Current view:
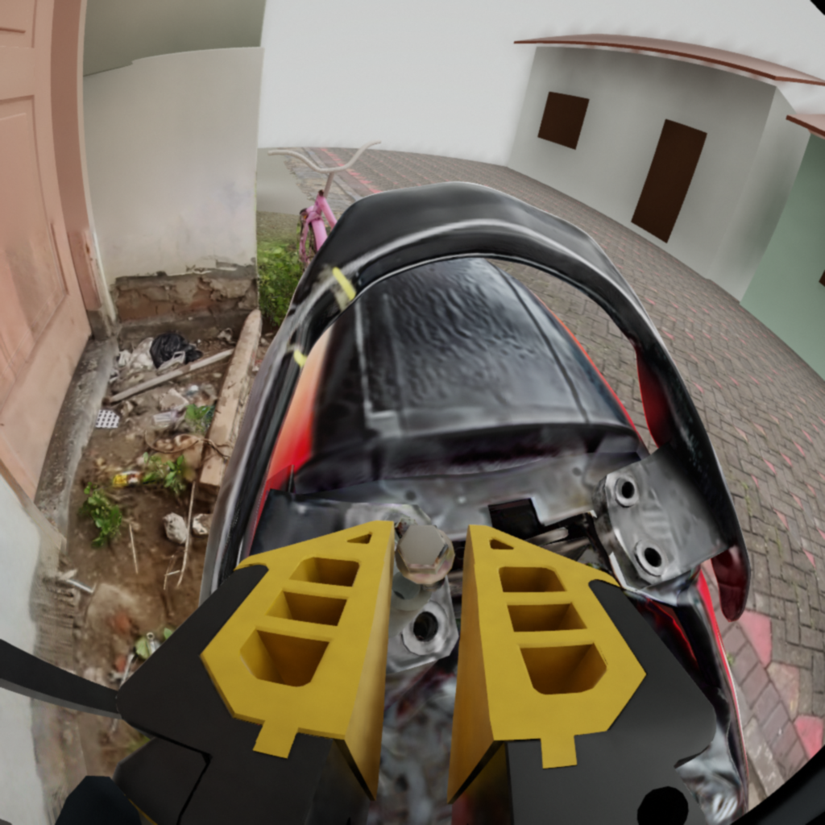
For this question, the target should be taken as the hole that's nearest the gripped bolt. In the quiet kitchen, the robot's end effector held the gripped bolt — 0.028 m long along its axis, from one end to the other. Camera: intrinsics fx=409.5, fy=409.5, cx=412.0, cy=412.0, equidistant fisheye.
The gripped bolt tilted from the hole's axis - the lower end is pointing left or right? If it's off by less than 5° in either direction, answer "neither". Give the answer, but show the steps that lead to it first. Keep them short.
Lower end at (432, 580)
20 mm back along its center line: (425, 557)
If it were straight, that would be at (456, 549)
The difference has a component of 29.3 px left
At about 4.14 px/mm, that's 29.3 / 4.14 = 7.1 mm
Its rear end leans asin(7.1 / 20) = 21° that way, so its lower end points right
So: Right
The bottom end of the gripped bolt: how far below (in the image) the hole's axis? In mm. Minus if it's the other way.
-1.2
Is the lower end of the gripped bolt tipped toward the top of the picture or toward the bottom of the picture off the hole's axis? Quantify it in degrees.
6° up
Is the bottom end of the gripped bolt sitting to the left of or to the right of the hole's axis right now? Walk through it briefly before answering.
Lower end at (432, 580), hole at (405, 585)
Gap along the axis ≈ 1.9 mm
Pushed straight in, it lands at (430, 583)
Its miss has a component of 24.6 px right
Scale that way ≈ 3.55 px/mm
Offset = 24.6 / 3.55 = 6.9 mm
So: Right
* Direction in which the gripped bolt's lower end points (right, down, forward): [0.12, 0.63, 0.77]
